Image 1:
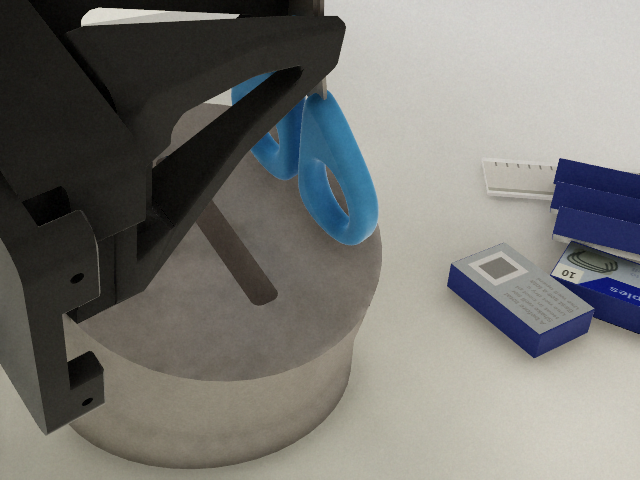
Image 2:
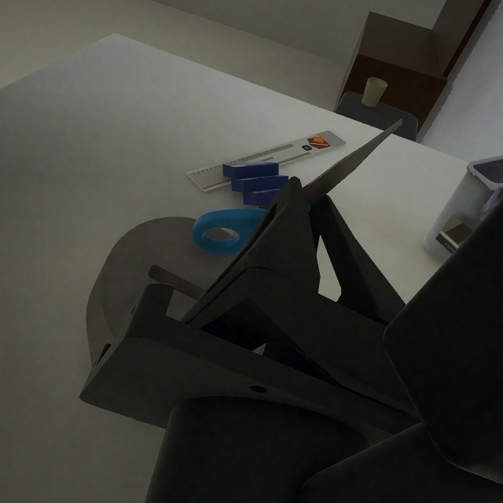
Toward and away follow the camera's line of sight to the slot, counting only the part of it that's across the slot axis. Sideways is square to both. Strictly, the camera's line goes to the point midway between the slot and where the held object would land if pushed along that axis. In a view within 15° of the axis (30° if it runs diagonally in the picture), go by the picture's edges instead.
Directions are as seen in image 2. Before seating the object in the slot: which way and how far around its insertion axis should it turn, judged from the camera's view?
clockwise 6.1°
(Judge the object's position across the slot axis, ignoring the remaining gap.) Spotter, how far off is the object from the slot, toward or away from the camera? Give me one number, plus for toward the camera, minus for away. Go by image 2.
-27 mm
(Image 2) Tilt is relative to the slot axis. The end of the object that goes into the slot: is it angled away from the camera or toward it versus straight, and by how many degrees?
Away from the camera, 11.1°
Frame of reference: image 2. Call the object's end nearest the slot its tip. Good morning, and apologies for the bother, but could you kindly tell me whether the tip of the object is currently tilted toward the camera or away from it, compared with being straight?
Away
